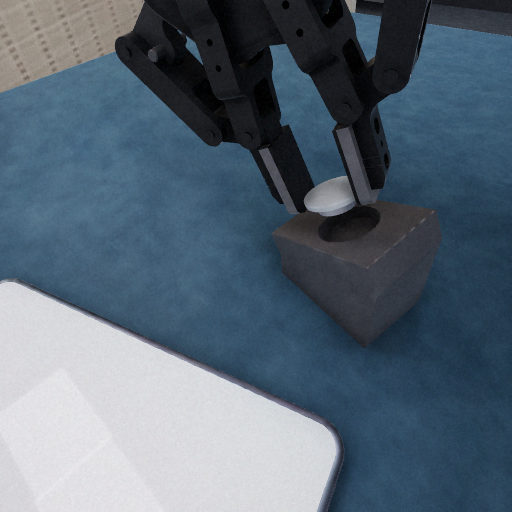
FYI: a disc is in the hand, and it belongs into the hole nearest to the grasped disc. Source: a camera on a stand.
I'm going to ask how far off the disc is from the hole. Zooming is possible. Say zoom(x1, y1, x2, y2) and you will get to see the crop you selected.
zoom(290, 150, 430, 290)
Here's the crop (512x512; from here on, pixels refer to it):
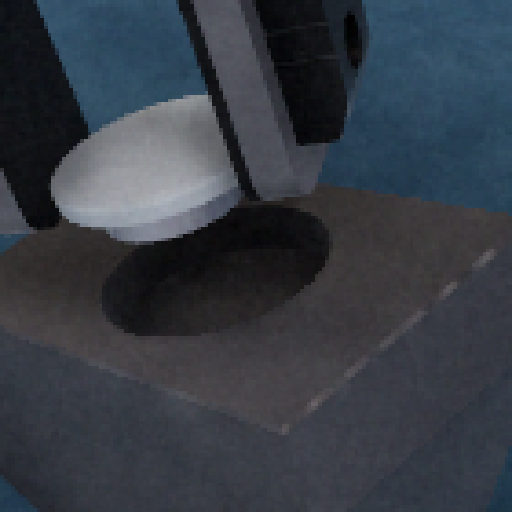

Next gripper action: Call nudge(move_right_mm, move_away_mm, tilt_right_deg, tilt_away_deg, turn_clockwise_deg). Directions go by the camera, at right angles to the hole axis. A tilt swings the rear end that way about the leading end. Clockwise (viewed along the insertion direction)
nudge(1.8, -2.6, 0, -1, 0)

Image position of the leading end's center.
x=174, y=203

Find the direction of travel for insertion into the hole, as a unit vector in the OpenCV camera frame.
[0.39, 0.79, 0.48]

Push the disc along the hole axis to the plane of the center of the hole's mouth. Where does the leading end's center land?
x=195, y=264

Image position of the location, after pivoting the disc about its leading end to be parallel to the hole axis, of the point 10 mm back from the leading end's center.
x=152, y=136
